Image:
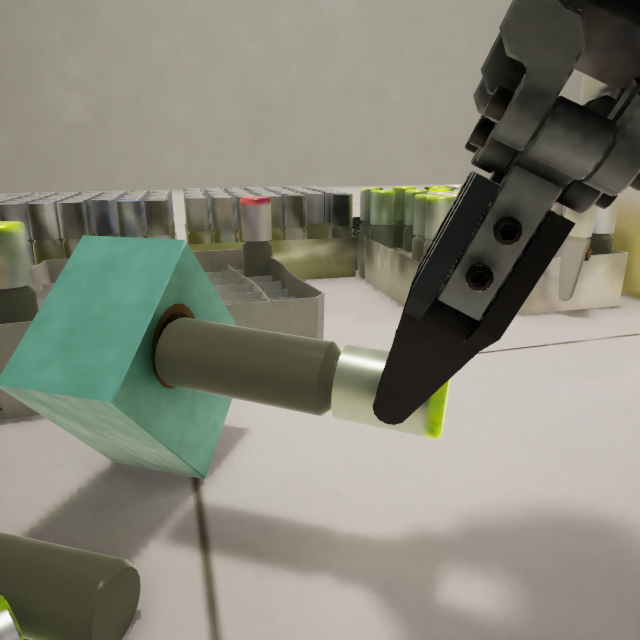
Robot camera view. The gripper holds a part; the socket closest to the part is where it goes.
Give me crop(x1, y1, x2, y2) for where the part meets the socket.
crop(30, 130, 420, 520)
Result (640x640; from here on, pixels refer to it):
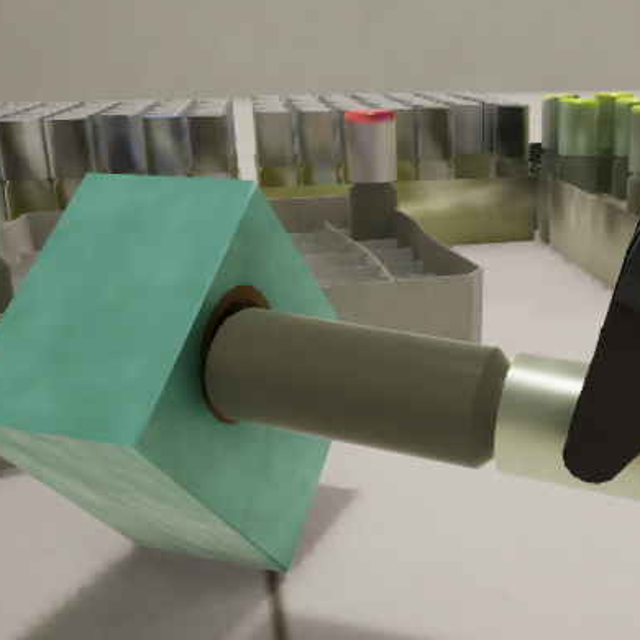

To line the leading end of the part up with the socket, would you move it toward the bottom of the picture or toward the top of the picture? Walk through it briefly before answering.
Leading end at (234, 361), socket at (240, 354)
Gap along the axis ≈ 2.2 mm
Pushed straight in, it lands at (223, 360)
Its miss has a component of 8.0 px toward the bottom of the picture
Scale that way ≈ 5.59 px/mm
Offset = 8.0 / 5.59 = 1.4 mm
=> up

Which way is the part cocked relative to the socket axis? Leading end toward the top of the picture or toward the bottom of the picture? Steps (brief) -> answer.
Leading end at (234, 361)
50 mm back along its center line: (507, 411)
If it were straight, that would be at (508, 392)
The difference has a component of 19.0 px toward the bottom of the picture
At about 6.28 px/mm, that's 19.0 / 6.28 = 3.0 mm
Its rear end leans asin(3.0 / 50) = 3° that way, so its leading end points toward the top of the picture
=> up

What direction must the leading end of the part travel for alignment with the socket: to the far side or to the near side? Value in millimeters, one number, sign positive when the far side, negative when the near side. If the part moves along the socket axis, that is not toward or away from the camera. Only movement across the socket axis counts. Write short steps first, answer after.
Leading end at (234, 361), socket at (240, 354)
Gap along the axis ≈ 2.2 mm
Pushed straight in, it lands at (223, 360)
Its miss has a component of 15.9 px to the near side
Scale that way ≈ 3.04 px/mm
Offset = 15.9 / 3.04 = 5.2 mm
=> +5.2

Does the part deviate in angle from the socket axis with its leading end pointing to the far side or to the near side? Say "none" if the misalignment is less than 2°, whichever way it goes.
none

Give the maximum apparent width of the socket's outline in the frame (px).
113

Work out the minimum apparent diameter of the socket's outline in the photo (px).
61

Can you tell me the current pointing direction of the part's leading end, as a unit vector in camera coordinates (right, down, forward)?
[-0.95, -0.14, 0.28]

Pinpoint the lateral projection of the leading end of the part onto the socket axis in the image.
(251, 355)
